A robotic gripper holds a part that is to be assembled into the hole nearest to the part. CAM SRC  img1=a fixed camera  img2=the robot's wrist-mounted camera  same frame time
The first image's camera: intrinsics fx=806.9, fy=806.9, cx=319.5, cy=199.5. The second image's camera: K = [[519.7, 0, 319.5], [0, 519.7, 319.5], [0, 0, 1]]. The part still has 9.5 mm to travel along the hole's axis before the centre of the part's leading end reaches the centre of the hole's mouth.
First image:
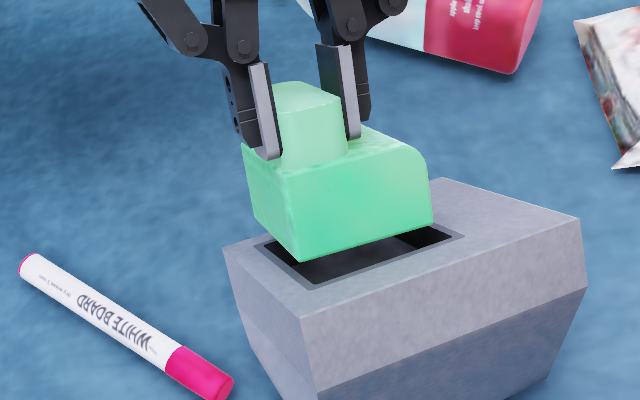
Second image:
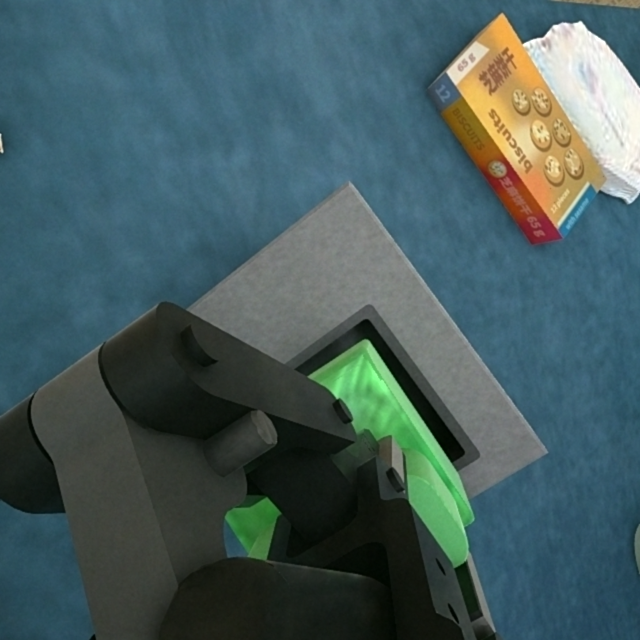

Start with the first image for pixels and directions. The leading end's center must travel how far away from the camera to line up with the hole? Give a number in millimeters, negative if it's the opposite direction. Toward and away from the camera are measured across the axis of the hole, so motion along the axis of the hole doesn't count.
-1.8
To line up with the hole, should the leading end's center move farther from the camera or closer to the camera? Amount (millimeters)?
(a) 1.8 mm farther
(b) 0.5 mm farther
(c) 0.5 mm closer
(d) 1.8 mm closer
d
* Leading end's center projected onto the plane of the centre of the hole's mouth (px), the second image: (342, 443)
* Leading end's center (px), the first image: (339, 221)
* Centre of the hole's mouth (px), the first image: (352, 241)
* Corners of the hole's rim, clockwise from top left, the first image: (262, 245), (382, 206), (454, 236), (314, 285)
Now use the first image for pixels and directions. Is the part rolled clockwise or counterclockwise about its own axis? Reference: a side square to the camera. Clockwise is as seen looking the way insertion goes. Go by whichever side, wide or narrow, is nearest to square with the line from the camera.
Counterclockwise
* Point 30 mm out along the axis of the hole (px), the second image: (332, 464)
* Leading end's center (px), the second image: (339, 453)
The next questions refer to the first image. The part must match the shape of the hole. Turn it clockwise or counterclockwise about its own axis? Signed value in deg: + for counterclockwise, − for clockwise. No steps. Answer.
2
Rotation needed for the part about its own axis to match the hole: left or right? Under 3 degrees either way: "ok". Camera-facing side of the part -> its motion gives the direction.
ok
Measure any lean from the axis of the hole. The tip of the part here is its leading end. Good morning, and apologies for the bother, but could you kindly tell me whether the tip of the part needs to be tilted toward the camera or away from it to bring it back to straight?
Toward
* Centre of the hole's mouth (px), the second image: (344, 433)
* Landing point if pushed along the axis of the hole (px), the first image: (343, 241)
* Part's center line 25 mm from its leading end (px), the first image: (330, 167)
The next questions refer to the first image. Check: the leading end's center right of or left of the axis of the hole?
Left
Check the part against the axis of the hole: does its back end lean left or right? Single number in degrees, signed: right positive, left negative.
3
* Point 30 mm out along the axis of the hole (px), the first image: (338, 176)
